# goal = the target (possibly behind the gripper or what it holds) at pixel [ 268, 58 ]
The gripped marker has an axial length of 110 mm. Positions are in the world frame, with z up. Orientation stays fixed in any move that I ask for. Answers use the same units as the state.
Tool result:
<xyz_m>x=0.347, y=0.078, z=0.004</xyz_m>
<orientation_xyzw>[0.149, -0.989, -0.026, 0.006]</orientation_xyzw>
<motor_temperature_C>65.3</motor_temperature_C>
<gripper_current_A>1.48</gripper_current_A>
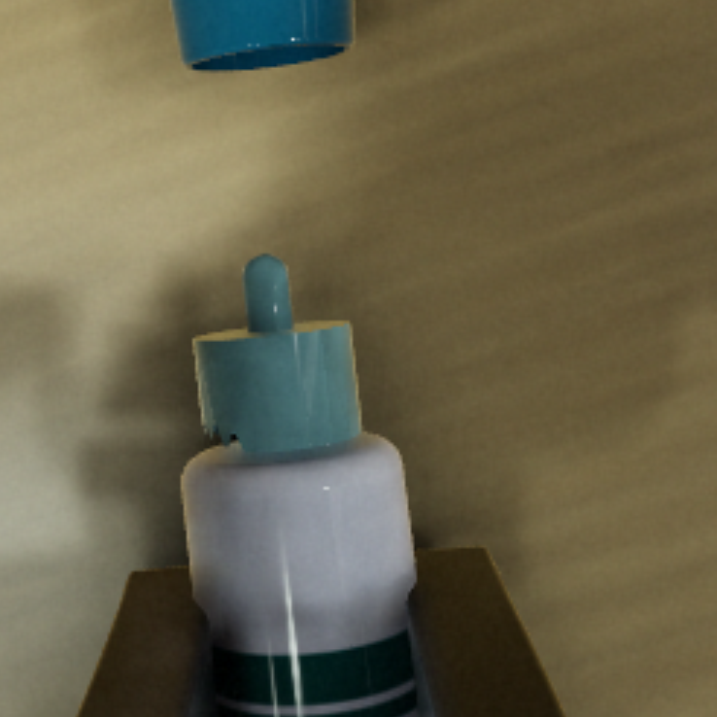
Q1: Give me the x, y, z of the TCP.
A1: x=0.347, y=0.078, z=0.004
